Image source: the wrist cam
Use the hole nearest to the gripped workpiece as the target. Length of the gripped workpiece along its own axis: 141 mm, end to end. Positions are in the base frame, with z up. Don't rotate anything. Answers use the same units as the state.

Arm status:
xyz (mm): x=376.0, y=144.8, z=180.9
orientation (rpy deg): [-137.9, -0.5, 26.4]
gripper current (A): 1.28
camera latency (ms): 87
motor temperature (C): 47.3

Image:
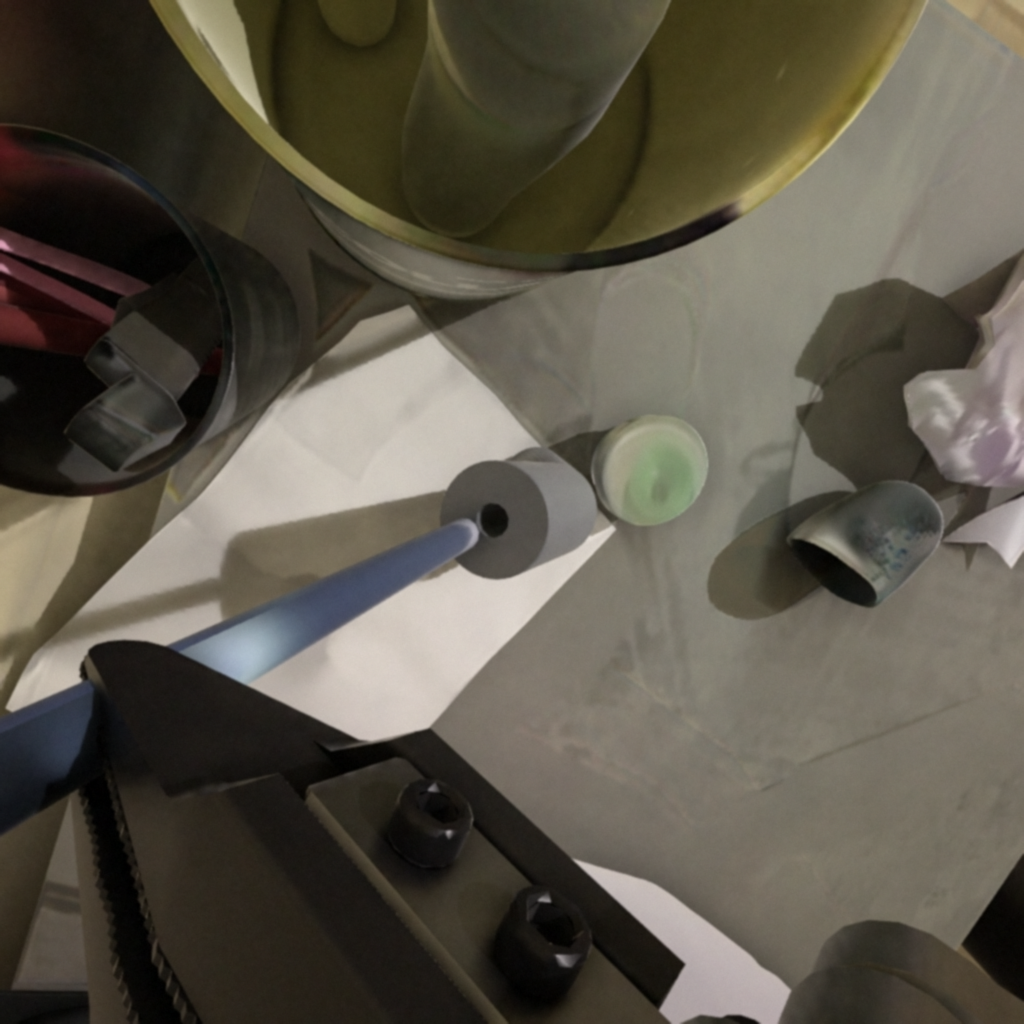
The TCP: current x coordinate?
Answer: 376.0
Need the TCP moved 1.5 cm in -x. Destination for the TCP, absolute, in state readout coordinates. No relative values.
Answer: x=361.0, y=144.8, z=180.9
